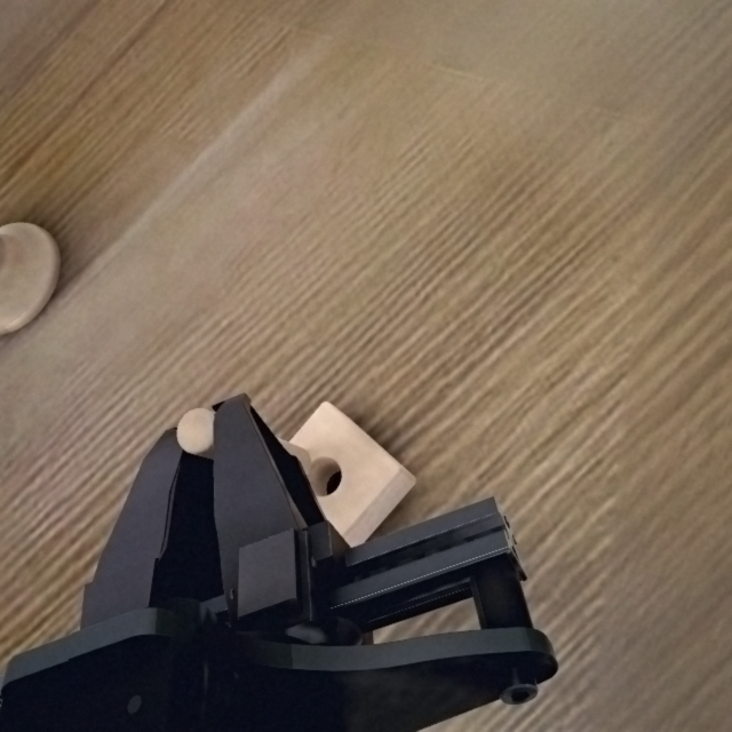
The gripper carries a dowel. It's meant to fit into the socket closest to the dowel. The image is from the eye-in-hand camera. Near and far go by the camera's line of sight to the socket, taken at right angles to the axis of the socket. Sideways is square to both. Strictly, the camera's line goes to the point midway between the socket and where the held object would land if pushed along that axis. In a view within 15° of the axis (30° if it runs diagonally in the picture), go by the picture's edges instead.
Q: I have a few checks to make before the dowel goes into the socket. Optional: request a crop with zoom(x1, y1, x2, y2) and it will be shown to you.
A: zoom(260, 410, 390, 540)
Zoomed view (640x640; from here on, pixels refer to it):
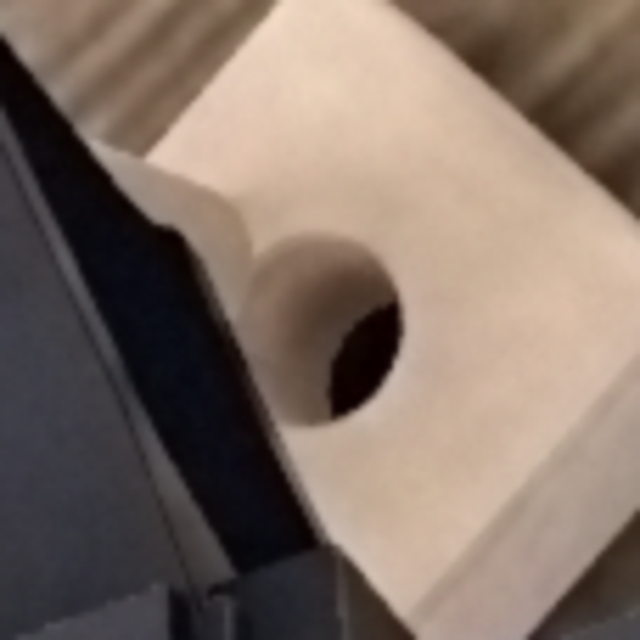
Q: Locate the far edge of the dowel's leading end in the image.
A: (104, 230)
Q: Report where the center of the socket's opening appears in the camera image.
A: (308, 328)
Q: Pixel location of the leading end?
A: (173, 268)
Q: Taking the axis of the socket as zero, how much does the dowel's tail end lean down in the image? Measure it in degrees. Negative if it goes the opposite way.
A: 3.6
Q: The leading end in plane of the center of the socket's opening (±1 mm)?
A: no
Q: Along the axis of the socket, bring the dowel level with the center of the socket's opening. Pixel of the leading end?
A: (209, 287)
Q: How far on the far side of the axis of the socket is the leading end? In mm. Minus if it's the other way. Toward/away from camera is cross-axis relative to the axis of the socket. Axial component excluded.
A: 6
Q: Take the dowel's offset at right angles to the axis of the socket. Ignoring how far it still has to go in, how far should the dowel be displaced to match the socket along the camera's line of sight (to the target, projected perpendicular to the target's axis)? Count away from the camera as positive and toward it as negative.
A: -6 mm
